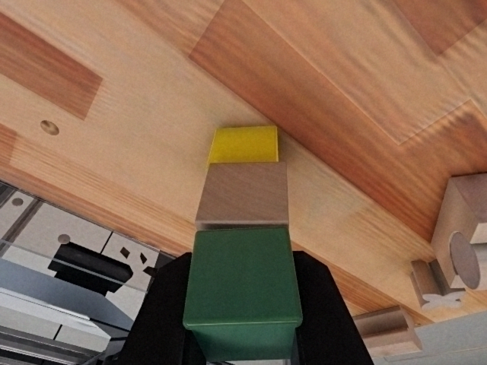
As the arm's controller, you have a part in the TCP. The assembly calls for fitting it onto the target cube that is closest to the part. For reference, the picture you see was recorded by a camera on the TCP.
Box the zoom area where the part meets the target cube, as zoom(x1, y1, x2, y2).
zoom(120, 155, 330, 365)
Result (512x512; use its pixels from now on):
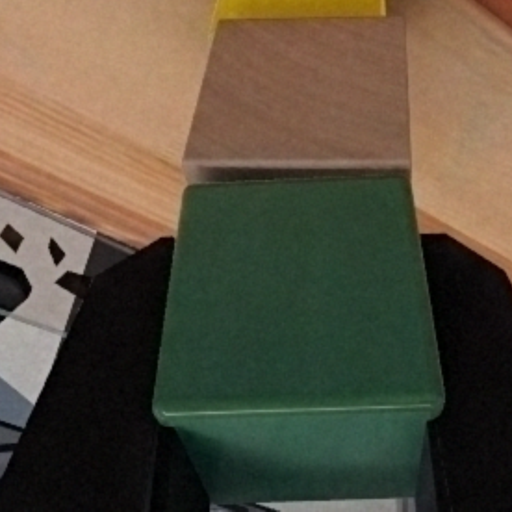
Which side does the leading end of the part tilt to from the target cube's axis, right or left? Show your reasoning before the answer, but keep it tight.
Leading end at (302,239)
20 mm back along its center line: (304,385)
If it were straight, that would be at (289,387)
The difference has a component of 15.2 px right
At about 8.45 px/mm, that's 15.2 / 8.45 = 1.8 mm
Its rear end leans asin(1.8 / 20) = 5° that way, so its leading end points left
Answer: left
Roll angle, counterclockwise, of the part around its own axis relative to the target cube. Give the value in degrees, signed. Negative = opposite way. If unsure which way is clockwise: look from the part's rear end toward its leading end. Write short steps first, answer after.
Across its leading end, its midline runs from (199,244) to (406,235)
Matched to the target cube, that would run from (200,246) to (406,233)
So it's rolled about 2° clockwise
Answer: -2
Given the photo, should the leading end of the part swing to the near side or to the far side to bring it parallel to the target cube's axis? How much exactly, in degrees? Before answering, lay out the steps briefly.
Leading end at (302,239)
20 mm back along its center line: (304,385)
If it were straight, that would be at (289,387)
The difference has a component of 2.0 px to the near side
At about 3.33 px/mm, that's 2.0 / 3.33 = 0.6 mm
Its rear end leans asin(0.6 / 20) = 2° that way, so its leading end points to the far side
Answer: 2° to the near side
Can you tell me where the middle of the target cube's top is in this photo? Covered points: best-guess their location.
(303,229)
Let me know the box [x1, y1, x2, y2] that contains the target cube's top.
[178, 164, 413, 284]
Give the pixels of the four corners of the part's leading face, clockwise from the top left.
(181,179), (410,168), (402,289), (215,297)
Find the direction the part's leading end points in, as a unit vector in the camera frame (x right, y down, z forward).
[-0.01, -0.68, 0.73]
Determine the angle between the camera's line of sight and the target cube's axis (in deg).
57
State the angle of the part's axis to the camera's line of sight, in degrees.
57
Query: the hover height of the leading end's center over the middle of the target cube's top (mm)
1.7
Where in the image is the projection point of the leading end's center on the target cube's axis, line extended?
(303,239)
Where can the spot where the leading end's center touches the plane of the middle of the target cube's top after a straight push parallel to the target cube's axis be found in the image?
(303,229)
